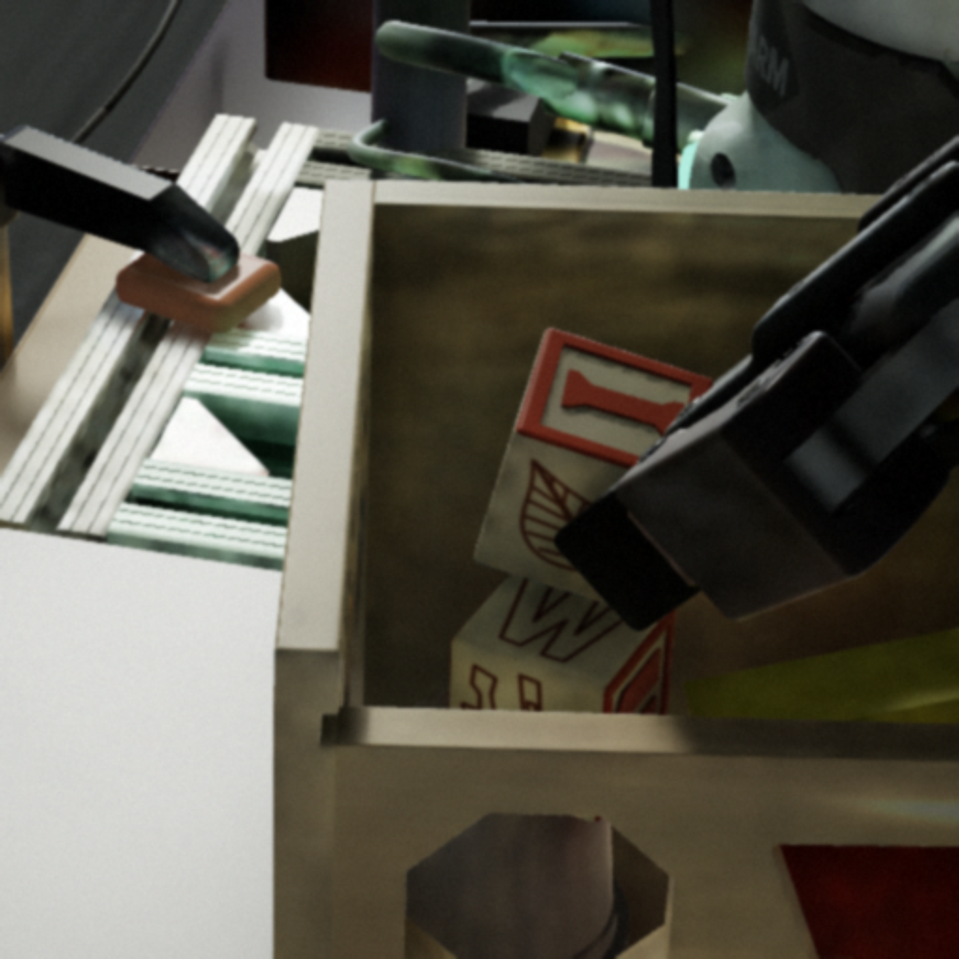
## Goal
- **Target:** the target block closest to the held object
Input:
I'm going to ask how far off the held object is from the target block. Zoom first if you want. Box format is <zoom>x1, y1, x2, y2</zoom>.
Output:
<zoom>360, 270, 900, 810</zoom>
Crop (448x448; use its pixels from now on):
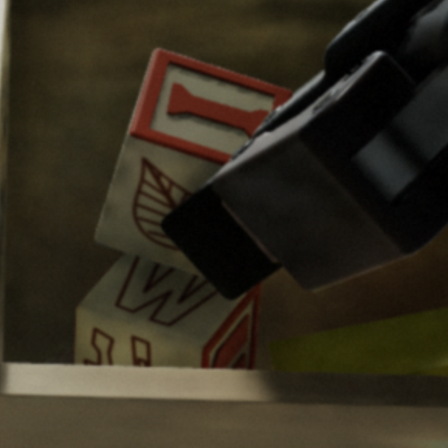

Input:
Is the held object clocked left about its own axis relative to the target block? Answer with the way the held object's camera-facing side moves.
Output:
No

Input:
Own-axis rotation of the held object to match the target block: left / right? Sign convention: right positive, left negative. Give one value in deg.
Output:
-16

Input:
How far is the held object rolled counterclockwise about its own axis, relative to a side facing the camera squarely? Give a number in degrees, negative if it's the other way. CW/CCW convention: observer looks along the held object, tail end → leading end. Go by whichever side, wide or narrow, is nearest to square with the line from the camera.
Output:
+3

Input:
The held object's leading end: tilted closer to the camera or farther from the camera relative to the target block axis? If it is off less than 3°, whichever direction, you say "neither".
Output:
Farther

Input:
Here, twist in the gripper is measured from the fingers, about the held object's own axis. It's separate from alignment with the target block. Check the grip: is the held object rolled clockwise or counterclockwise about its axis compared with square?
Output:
Counterclockwise

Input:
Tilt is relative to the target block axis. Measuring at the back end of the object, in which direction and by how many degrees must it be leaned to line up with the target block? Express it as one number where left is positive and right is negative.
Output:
+12°

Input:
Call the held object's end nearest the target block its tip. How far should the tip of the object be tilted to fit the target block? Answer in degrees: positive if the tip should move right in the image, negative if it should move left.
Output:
+12°

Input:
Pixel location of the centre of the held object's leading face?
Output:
(175, 220)

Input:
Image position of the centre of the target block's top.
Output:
(170, 289)

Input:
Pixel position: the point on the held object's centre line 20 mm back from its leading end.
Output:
(200, 148)

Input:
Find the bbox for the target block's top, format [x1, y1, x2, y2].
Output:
[73, 233, 264, 349]

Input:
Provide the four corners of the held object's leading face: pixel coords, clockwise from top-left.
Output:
(120, 153), (255, 196), (233, 289), (92, 244)

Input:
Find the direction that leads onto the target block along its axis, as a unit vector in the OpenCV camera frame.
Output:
[-0.04, 0.83, 0.55]

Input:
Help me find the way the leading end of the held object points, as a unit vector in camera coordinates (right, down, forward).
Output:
[-0.23, 0.73, 0.65]

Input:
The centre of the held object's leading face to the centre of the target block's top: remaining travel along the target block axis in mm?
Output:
17.9 mm

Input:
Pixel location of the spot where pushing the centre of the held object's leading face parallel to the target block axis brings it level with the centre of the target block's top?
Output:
(171, 290)

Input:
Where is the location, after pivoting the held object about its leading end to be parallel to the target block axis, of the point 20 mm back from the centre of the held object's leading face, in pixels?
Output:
(180, 138)

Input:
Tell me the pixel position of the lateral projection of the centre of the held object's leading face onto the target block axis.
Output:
(174, 219)
